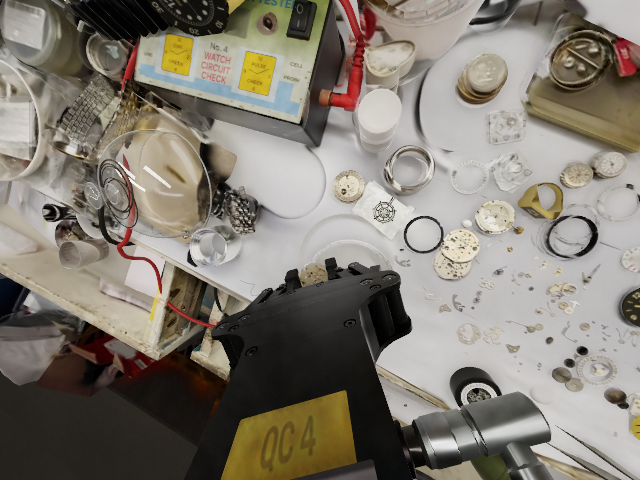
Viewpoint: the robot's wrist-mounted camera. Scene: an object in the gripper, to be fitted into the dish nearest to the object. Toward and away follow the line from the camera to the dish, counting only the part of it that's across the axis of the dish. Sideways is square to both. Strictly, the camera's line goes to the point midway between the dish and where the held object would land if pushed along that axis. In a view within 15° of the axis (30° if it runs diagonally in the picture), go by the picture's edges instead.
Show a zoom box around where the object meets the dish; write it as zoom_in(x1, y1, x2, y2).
zoom_in(170, 80, 430, 340)
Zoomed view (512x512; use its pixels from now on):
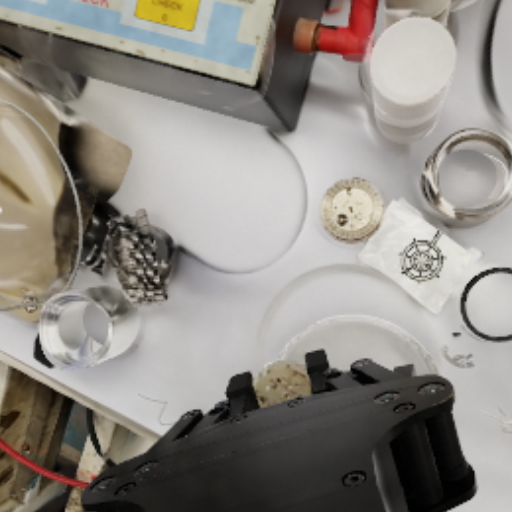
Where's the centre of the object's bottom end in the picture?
[286, 393]
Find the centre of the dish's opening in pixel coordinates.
[352, 406]
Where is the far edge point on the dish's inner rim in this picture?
[314, 477]
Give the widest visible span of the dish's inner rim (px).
176
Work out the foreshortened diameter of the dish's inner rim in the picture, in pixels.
164
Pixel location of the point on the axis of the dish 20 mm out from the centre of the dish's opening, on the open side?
[347, 422]
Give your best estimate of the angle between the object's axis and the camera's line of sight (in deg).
23
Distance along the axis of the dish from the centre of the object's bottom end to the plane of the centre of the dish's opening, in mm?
Can't tell exactly at this size: about 9 to 30 mm. A closer look would settle it.
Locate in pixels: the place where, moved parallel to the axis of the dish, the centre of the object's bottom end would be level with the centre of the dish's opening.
[299, 377]
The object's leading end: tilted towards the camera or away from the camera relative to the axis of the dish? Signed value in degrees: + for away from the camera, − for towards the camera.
-3
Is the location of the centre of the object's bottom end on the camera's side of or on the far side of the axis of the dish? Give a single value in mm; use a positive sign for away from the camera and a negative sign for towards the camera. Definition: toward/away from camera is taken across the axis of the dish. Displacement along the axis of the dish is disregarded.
-0.4
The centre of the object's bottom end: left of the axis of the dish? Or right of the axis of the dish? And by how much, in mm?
25.3 mm left
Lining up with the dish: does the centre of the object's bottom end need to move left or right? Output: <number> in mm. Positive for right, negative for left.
25.3
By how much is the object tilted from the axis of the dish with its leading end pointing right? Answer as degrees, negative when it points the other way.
-3
